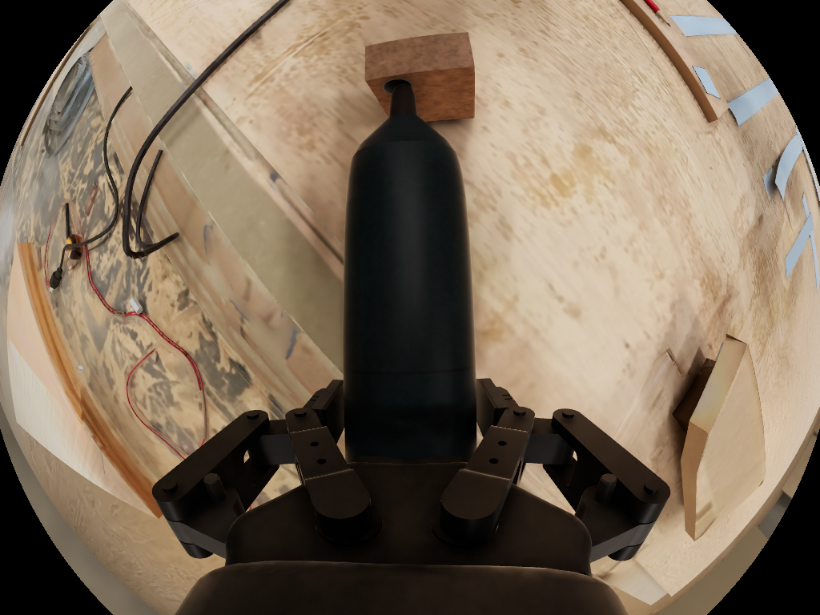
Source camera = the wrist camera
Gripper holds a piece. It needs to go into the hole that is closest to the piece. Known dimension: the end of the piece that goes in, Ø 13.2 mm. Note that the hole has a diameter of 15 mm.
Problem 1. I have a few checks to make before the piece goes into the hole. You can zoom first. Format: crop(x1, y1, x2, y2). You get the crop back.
crop(330, 70, 470, 210)
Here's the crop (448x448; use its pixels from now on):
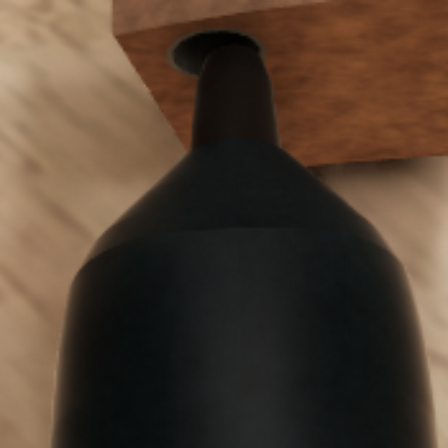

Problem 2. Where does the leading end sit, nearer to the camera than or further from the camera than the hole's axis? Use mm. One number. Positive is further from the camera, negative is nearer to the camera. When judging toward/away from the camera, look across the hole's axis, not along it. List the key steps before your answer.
Leading end at [233, 64], hole at [216, 54]
Gap along the axis ≈ 2.1 mm
Pushed straight in, it lands at [233, 55]
Its miss has a component of 1.7 px further from the camera
Scale that way ≈ 3.06 px/mm
Offset = 1.7 / 3.06 = 0.6 mm
=> 0.6

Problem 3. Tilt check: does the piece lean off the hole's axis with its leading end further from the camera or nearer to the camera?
further

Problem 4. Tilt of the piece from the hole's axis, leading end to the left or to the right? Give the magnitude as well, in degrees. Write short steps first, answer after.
Leading end at [233, 64]
50 mm back along its center line: [238, 290]
If it were straight, that would be at [247, 325]
The difference has a component of 7.8 px to the left
At about 6.72 px/mm, that's 7.8 / 6.72 = 1.2 mm
Its rear end leans asin(1.2 / 50) = 1° that way, so its leading end points to the right
=> right, 1°

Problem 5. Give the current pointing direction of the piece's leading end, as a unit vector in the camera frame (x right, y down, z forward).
[-0.02, -0.99, 0.11]
